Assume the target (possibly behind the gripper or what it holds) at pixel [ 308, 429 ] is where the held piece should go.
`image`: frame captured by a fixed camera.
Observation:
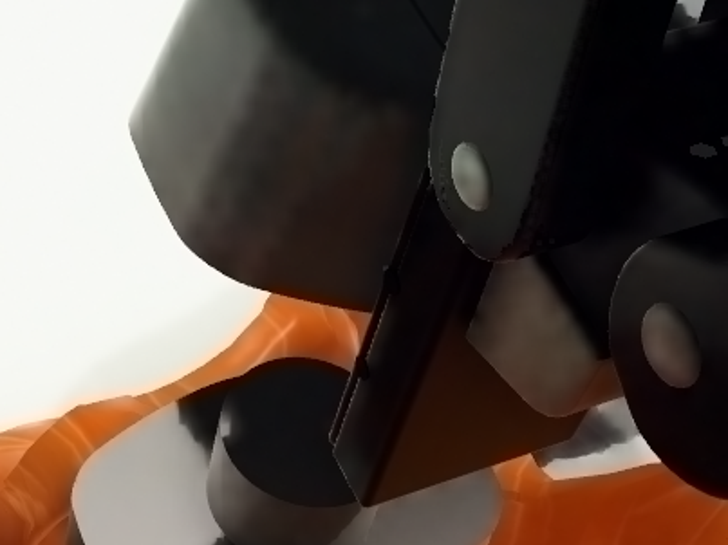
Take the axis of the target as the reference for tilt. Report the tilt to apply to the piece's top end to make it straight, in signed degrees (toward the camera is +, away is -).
+7°

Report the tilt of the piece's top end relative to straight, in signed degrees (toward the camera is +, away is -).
-7°

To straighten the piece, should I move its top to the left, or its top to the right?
Top to the left

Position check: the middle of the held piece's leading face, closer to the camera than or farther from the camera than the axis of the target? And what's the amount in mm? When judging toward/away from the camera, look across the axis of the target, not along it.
2.4 mm farther
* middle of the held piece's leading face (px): (382, 177)
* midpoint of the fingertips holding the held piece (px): (357, 282)
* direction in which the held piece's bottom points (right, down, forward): [-0.35, 0.64, 0.68]
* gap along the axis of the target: 34.0 mm
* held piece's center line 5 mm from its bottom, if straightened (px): (395, 135)
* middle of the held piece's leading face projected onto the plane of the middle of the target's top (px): (314, 410)
